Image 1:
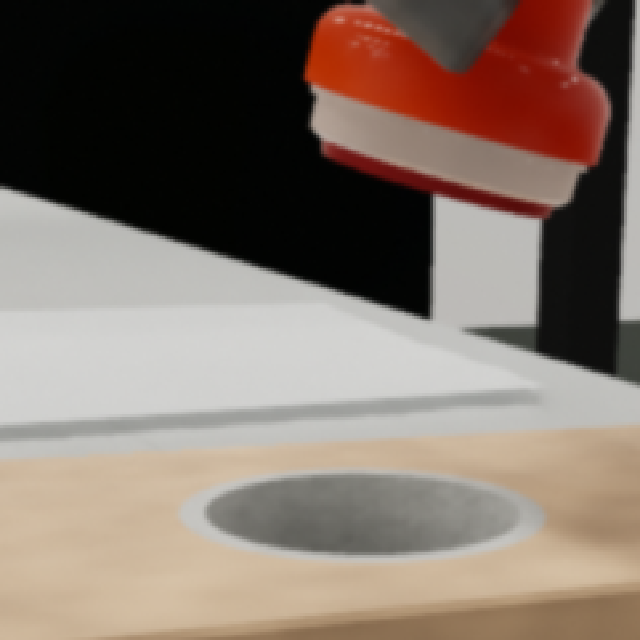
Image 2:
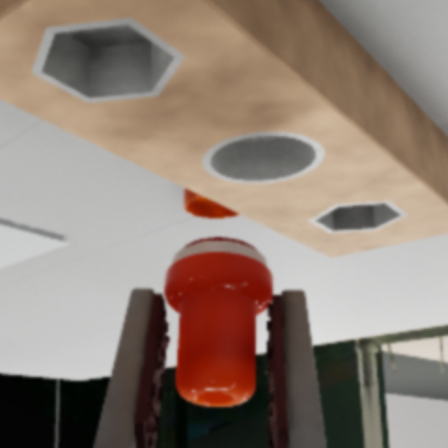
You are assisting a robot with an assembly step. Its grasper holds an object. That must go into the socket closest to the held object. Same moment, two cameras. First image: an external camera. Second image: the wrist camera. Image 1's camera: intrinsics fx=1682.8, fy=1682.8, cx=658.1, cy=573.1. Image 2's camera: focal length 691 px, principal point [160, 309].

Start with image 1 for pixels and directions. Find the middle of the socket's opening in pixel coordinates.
[365, 511]
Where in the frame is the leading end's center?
[436, 185]
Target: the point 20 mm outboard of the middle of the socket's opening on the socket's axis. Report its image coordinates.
[367, 273]
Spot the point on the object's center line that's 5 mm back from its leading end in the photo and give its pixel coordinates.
[451, 128]
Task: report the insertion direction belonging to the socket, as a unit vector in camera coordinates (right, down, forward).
[-0.06, 0.96, 0.29]
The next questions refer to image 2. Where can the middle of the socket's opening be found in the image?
[262, 159]
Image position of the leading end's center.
[219, 258]
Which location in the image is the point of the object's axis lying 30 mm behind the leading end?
[215, 375]
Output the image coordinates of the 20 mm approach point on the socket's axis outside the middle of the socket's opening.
[265, 235]
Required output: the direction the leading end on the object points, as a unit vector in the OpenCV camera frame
[0.06, -0.90, 0.42]
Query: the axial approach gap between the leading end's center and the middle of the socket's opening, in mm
26.6 mm
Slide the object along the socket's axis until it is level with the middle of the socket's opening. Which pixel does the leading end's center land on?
[216, 157]
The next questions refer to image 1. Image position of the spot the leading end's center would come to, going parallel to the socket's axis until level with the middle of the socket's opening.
[431, 482]
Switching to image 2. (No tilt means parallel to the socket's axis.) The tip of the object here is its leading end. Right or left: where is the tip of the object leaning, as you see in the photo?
right
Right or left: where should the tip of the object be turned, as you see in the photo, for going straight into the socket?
left
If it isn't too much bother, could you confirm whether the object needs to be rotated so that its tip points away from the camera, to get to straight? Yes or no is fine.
No
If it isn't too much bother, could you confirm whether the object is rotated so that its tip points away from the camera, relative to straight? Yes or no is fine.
Yes
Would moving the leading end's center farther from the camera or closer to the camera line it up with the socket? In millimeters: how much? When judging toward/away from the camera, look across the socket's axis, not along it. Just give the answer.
Farther, 3.3 mm
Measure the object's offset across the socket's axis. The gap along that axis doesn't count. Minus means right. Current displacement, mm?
11.5 mm
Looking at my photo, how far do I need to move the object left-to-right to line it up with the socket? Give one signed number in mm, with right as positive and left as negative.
+11.5 mm
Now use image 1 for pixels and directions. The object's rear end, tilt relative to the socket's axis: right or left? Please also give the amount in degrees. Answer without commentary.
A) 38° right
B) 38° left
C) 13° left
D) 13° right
D
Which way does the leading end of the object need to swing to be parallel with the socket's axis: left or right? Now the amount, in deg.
Right, 13°
